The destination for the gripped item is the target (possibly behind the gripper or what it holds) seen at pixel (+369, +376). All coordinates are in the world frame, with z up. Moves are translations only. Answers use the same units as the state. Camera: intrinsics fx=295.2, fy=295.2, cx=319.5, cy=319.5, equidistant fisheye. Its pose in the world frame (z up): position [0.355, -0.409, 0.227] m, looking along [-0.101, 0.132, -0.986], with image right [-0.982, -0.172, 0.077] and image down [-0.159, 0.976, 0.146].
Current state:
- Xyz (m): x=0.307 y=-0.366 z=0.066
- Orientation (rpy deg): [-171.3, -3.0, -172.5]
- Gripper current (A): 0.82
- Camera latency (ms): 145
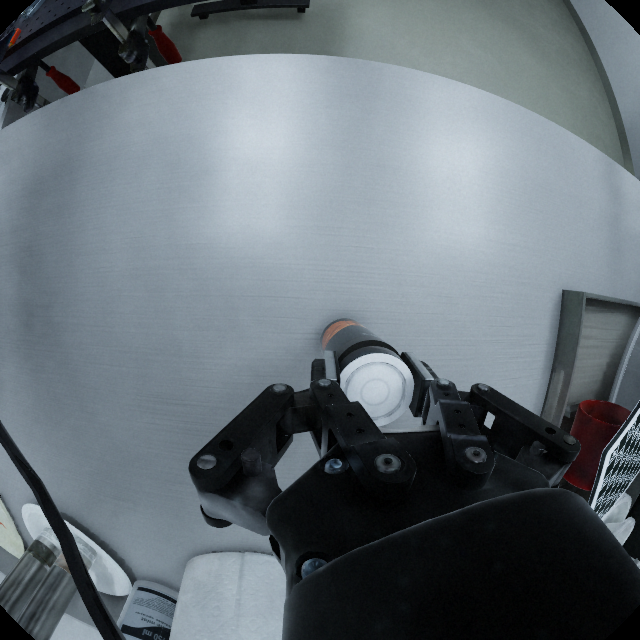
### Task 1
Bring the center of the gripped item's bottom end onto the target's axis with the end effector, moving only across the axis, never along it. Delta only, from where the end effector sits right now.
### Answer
x=0.001 y=-0.002 z=0.000
